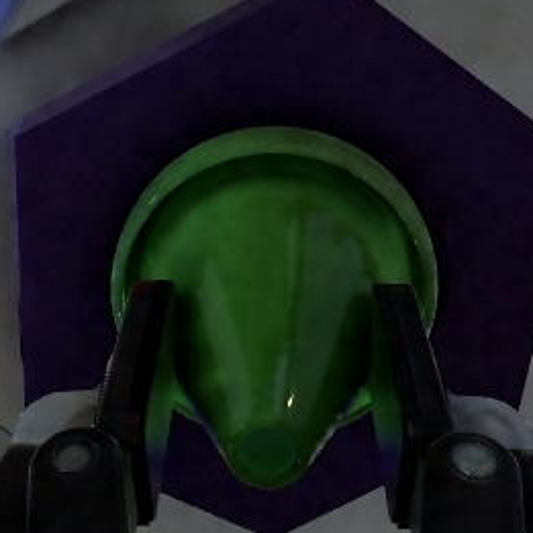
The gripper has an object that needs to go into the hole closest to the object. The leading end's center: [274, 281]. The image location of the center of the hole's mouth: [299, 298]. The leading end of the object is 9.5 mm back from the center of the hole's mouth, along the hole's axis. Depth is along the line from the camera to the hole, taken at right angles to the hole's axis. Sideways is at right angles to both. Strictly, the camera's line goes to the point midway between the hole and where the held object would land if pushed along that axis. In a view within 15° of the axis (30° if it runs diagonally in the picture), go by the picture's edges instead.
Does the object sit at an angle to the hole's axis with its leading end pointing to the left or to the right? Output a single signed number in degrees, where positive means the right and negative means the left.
8
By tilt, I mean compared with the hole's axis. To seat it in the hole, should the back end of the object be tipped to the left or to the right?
right
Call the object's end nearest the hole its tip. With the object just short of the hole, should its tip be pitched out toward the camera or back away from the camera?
Out toward the camera
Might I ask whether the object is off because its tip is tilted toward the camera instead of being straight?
No
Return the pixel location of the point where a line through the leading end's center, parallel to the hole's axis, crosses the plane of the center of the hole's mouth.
[266, 263]
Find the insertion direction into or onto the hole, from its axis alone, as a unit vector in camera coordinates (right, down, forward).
[-0.15, -0.37, 0.91]
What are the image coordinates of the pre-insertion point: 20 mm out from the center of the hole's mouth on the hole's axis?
[319, 339]
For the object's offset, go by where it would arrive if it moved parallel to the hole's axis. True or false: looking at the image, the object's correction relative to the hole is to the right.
True
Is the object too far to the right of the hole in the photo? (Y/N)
N
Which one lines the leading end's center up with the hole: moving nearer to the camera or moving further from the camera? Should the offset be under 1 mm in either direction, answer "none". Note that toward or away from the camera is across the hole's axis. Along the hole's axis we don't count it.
Further
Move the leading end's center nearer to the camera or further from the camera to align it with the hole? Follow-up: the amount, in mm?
Further, 12.1 mm
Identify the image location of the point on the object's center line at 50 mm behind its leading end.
[272, 390]
